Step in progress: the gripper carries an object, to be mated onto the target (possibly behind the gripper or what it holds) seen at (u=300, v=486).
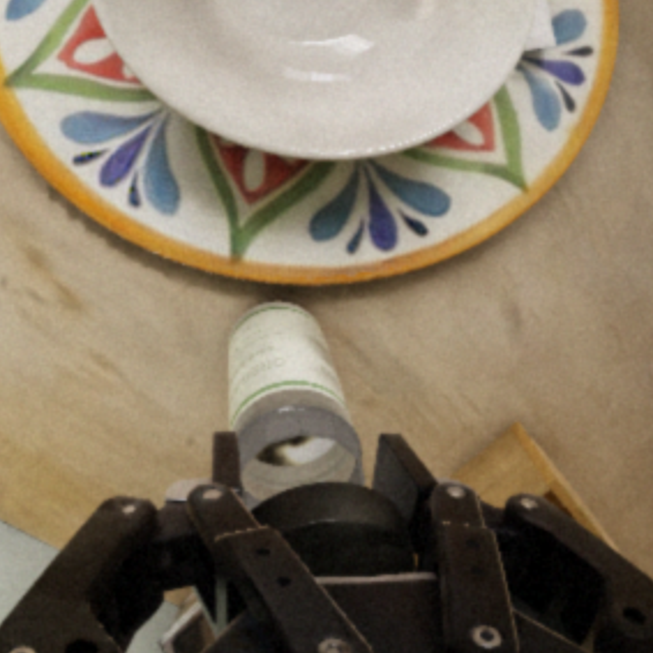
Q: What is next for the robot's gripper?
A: Shift the object 2.3 mm left and 4.8 mm away from the camera. Then guide it straight on.
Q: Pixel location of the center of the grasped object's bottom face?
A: (319, 546)
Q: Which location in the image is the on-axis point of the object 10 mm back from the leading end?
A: (324, 573)
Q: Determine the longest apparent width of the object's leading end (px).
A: 176 px
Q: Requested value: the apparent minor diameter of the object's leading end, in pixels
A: 114 px
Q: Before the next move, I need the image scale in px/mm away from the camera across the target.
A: 2.2
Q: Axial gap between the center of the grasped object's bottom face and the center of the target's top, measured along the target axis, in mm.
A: 32.2 mm
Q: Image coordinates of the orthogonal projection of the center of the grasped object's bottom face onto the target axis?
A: (313, 558)
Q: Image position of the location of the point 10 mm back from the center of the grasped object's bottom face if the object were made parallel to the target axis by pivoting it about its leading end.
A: (324, 573)
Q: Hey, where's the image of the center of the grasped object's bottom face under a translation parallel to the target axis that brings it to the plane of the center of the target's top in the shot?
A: (305, 474)
